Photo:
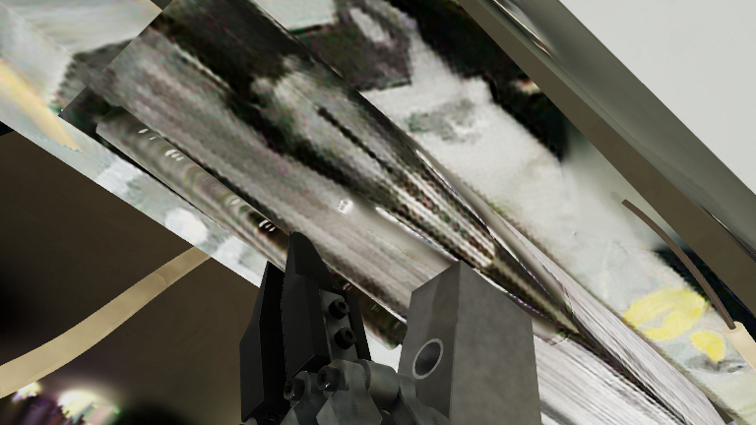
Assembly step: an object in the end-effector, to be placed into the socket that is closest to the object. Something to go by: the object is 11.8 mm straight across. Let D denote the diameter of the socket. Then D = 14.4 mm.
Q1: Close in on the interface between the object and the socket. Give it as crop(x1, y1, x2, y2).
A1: crop(330, 300, 440, 410)
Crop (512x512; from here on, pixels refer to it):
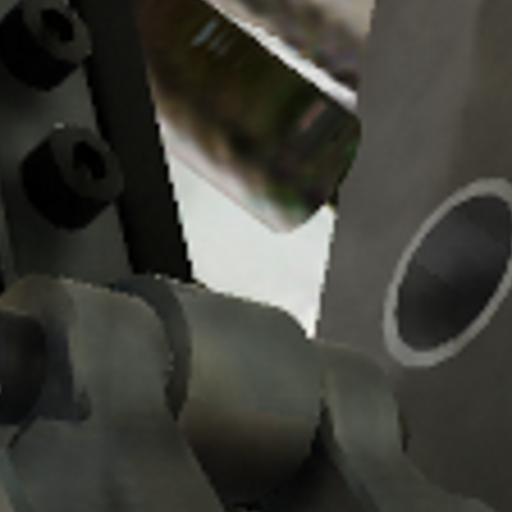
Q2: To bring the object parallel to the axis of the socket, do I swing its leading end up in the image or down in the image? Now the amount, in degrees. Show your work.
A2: Leading end at (313, 172)
10 mm back along its center line: (223, 104)
If it were straight, that would be at (224, 108)
The difference has a component of 2.9 px up in the image
At about 12.28 px/mm, that's 2.9 / 12.28 = 0.2 mm
Its rear end leans asin(0.2 / 10) = 1° that way, so its leading end points down in the image
Answer: up, 1°
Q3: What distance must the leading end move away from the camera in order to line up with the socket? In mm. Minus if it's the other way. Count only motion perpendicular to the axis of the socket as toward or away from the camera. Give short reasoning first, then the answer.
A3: Leading end at (313, 172), socket at (453, 270)
Gap along the axis ≈ 14.3 mm
Pushed straight in, it lands at (437, 261)
Its miss has a component of 19.2 px away from the camera
Scale that way ≈ 6.15 px/mm
Offset = 19.2 / 6.15 = 3.1 mm
Answer: -3.1
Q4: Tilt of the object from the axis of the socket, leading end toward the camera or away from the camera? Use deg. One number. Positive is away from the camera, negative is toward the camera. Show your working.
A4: If it were straight, the object would be seen about 64° from end-on
It's seen about 67° from end-on
Its rear end leans 67 - 64 = 3° away from the camera, so its leading end points toward the camera
Answer: -3
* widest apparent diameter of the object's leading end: 144 px
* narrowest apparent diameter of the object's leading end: 56 px
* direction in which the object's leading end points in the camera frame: [0.76, 0.62, 0.20]
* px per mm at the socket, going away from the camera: 6.2
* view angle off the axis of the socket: 59°
